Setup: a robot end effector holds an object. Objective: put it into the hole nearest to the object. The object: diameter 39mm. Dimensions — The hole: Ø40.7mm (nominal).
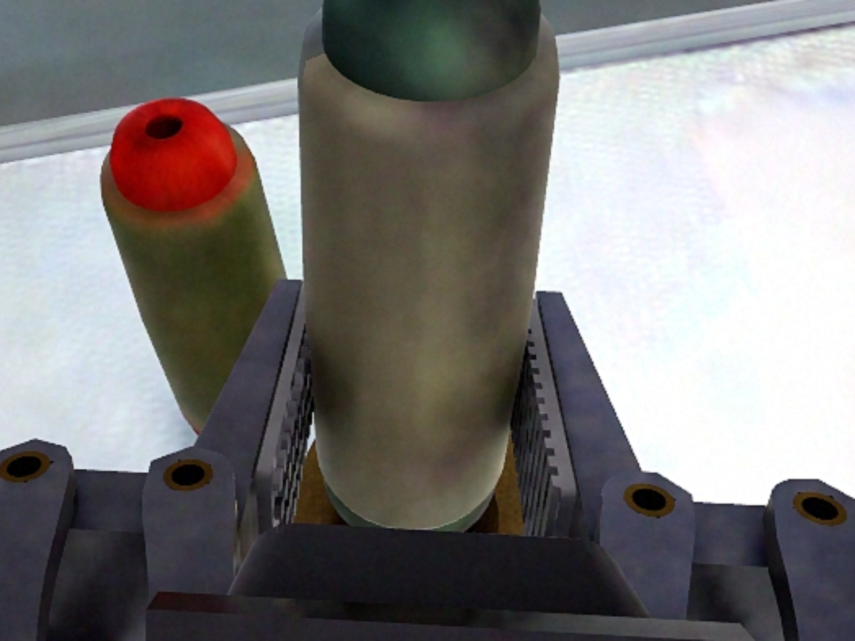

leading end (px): (409, 468)
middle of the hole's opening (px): (409, 514)
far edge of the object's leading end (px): (410, 397)
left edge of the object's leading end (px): (323, 465)
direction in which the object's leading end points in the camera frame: [0.01, 0.60, 0.80]
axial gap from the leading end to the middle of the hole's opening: 15.9 mm
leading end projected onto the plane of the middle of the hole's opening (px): (409, 497)

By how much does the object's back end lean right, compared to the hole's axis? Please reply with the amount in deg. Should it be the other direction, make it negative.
1

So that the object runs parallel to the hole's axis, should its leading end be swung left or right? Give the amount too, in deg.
1° right

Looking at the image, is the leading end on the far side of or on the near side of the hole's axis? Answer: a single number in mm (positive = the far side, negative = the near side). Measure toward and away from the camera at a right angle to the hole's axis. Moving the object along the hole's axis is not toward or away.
4.2

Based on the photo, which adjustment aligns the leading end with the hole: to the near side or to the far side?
near side

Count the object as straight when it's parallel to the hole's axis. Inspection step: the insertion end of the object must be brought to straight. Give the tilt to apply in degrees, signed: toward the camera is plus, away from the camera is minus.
-6°

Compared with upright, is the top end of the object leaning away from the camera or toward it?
away
